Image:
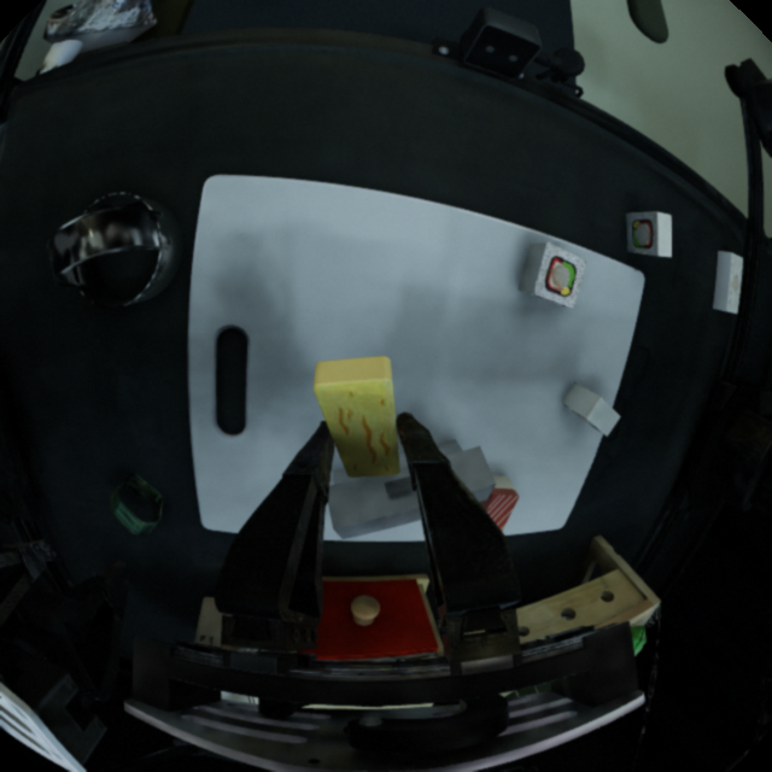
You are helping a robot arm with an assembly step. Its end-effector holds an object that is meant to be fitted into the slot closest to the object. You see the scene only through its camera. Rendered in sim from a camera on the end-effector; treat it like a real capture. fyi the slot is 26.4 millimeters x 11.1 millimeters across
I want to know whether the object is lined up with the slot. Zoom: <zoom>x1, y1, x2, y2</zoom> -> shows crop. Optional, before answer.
<zoom>250, 330, 440, 520</zoom>
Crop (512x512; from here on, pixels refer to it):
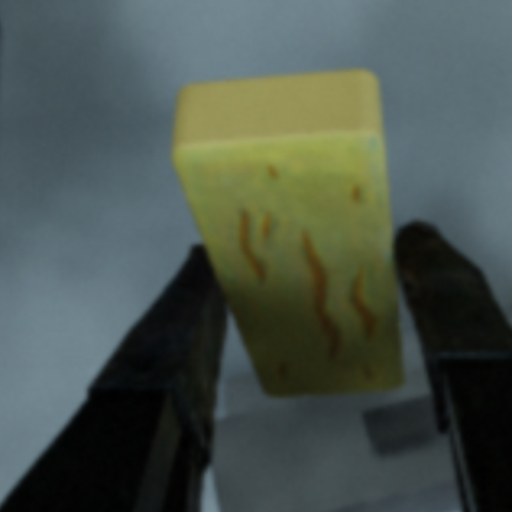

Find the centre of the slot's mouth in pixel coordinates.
(427, 419)

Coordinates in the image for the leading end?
(333, 369)

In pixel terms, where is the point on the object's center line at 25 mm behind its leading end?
(318, 306)

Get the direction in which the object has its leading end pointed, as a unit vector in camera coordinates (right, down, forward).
[0.07, 0.60, 0.80]

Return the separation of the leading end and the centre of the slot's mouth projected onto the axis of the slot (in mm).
32.1 mm

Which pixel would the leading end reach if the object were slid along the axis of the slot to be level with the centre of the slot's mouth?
(348, 428)

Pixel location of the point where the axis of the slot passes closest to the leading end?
(424, 359)

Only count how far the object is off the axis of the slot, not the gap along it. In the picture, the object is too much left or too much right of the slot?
Too much left

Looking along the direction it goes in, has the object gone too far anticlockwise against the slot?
No

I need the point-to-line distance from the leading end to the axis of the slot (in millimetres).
16.9 mm
